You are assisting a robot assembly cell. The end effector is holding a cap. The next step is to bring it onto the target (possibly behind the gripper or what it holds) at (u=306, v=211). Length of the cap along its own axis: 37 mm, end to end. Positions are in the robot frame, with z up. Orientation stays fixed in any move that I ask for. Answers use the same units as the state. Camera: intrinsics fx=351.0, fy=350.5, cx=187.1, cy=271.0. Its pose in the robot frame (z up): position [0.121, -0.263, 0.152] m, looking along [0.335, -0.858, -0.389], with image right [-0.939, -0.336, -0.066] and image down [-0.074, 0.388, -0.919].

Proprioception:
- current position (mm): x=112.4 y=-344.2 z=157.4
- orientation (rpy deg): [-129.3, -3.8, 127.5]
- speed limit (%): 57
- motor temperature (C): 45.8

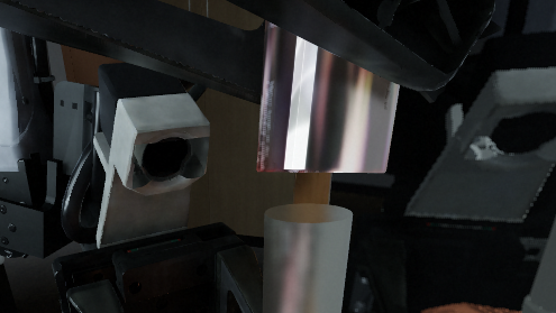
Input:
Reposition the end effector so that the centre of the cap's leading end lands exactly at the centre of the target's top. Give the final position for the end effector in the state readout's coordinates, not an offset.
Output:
x=114.0 y=-350.3 z=148.3

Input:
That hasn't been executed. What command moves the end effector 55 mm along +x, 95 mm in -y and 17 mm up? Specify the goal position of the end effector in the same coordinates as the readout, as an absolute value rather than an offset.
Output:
x=167.4 y=-439.2 z=174.4
